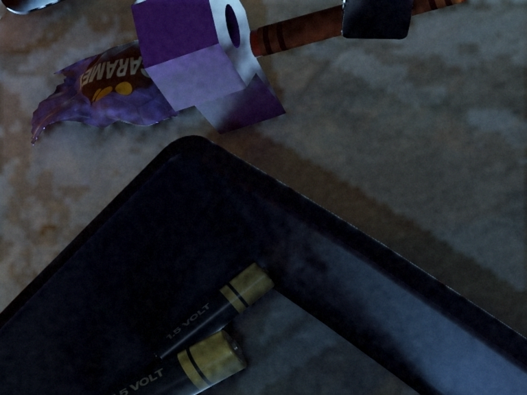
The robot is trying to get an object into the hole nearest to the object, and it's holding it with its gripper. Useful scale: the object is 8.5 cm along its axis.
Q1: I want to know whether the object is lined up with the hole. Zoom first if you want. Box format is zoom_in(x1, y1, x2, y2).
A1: zoom_in(180, 0, 340, 160)
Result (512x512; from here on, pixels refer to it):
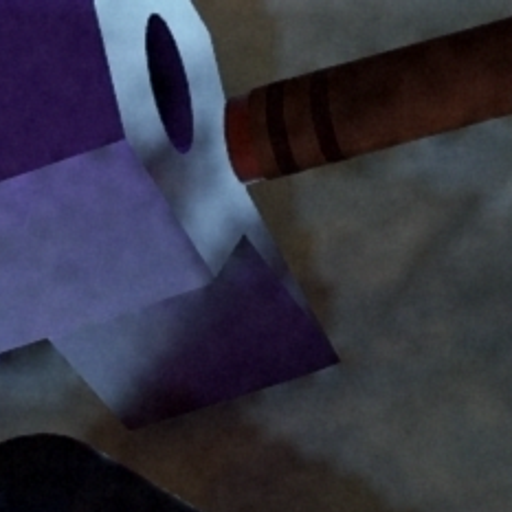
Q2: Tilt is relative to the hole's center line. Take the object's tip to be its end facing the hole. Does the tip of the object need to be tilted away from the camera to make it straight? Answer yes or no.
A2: yes
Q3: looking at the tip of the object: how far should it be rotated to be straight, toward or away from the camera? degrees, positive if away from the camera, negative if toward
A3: +3°
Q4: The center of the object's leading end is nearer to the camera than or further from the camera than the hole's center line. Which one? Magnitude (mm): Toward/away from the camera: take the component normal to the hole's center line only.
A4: further, 9 mm
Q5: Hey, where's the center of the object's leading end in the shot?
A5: (232, 142)
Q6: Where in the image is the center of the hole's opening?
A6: (169, 83)
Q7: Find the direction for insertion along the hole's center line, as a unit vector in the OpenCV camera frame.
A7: [-0.92, 0.27, 0.29]
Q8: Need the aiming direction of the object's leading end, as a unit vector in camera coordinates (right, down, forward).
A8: [-0.95, 0.23, 0.23]
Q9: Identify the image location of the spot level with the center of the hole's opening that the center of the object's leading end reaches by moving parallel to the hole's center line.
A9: (216, 147)
